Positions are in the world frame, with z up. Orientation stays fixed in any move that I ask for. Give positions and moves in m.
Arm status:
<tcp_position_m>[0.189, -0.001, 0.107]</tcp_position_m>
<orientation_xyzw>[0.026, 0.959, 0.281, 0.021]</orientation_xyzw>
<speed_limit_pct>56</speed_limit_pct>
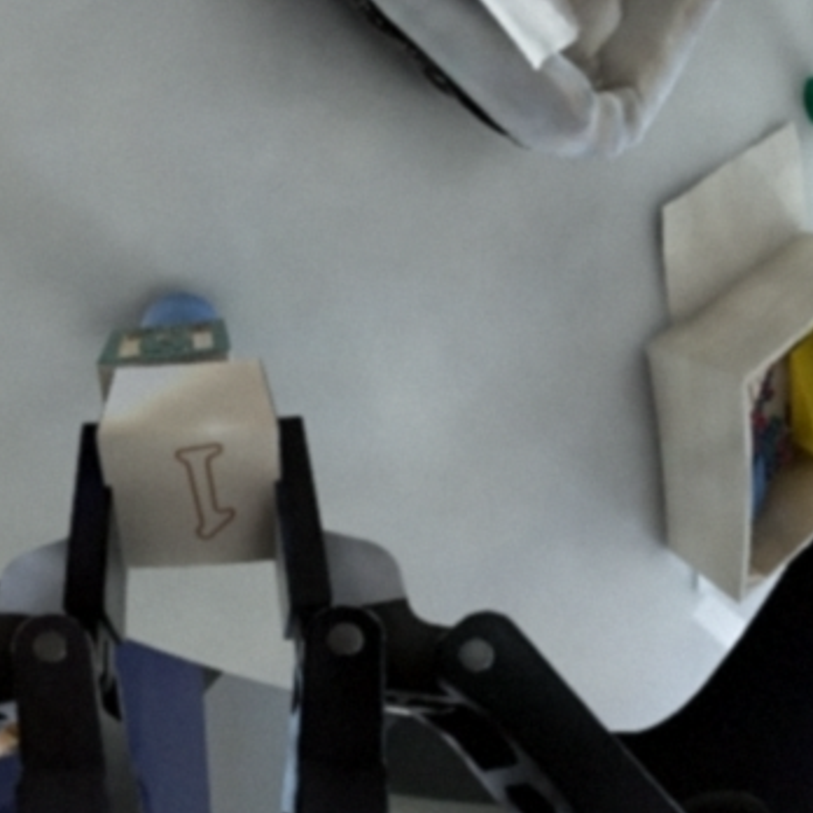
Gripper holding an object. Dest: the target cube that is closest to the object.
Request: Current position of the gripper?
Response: [0.189, -0.001, 0.107]
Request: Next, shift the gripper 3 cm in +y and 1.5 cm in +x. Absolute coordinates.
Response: [0.204, 0.029, 0.107]
